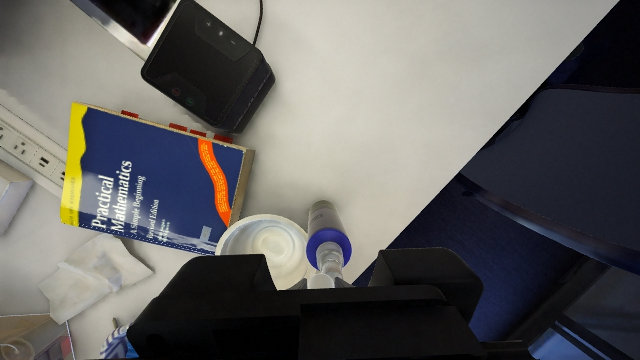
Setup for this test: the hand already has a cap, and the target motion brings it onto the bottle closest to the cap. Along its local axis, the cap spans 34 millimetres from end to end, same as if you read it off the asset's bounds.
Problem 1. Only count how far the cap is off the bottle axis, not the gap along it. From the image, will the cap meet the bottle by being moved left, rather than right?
No
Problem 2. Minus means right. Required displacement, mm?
-11 mm
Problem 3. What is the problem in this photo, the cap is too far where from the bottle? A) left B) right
A
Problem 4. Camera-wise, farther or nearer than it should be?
Farther
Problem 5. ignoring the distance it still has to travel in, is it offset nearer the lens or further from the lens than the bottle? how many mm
further from the lens, 2 mm
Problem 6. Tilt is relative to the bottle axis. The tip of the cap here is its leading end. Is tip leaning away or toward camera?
away
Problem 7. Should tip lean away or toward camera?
toward
